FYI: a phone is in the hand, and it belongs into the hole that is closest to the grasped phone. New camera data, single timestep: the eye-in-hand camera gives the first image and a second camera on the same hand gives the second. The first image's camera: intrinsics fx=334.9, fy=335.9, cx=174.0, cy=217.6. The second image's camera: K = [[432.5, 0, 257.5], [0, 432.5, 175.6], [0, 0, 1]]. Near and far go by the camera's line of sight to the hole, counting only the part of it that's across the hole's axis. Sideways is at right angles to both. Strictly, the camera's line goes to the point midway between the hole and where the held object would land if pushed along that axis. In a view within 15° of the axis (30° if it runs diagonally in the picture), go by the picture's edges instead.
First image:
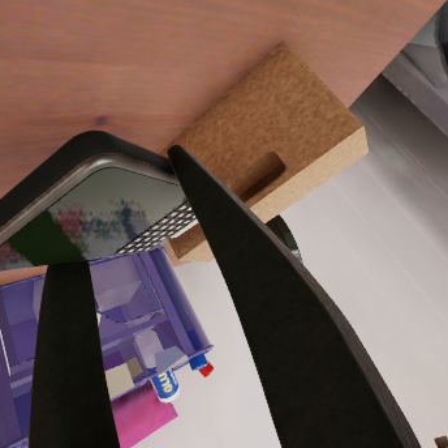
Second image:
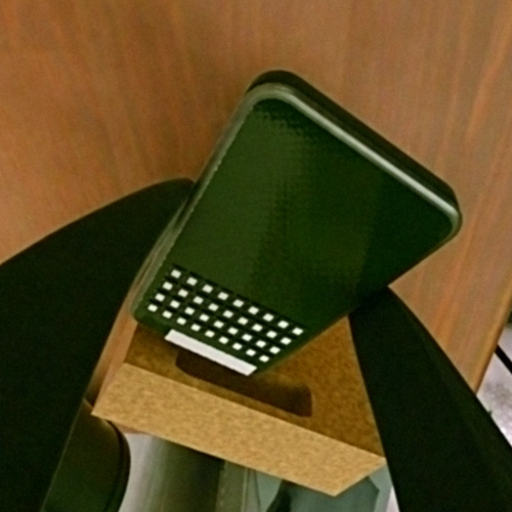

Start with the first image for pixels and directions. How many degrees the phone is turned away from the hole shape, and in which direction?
3.1° clockwise
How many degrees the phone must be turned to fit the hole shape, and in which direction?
3.1° counterclockwise
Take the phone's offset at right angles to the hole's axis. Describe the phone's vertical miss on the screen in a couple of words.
Too far down
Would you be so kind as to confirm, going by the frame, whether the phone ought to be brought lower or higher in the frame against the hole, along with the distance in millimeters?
Higher, 19.3 mm
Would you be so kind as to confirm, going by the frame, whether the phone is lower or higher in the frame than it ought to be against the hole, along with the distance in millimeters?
Lower, 19.3 mm
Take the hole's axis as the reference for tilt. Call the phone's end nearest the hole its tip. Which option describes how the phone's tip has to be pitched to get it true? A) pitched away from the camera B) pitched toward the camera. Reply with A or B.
B
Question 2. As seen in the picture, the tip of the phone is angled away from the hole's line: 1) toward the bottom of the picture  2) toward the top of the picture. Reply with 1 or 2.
2
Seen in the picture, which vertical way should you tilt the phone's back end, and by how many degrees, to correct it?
Up, 4.9°
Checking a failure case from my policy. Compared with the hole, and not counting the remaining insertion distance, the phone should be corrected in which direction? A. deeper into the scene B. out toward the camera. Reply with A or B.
B
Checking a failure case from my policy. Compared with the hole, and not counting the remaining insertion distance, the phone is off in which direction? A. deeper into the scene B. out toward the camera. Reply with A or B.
A
